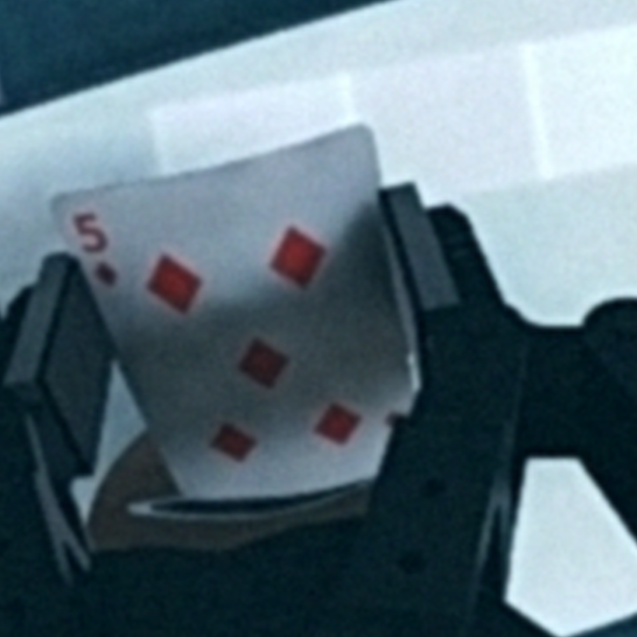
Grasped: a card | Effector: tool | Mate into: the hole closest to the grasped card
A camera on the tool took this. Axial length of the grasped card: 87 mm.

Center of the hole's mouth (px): (269, 500)
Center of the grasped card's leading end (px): (303, 488)
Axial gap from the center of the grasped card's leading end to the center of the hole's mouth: 7.6 mm
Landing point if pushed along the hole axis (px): (309, 508)
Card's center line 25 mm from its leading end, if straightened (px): (280, 412)
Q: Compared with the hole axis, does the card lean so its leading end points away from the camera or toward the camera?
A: Away
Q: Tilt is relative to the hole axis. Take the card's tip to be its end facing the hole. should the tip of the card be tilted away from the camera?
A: no
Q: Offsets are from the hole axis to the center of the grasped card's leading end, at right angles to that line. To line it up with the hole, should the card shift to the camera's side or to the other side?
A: the other side
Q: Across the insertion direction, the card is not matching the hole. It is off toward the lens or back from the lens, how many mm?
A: Toward the lens, 6.2 mm.
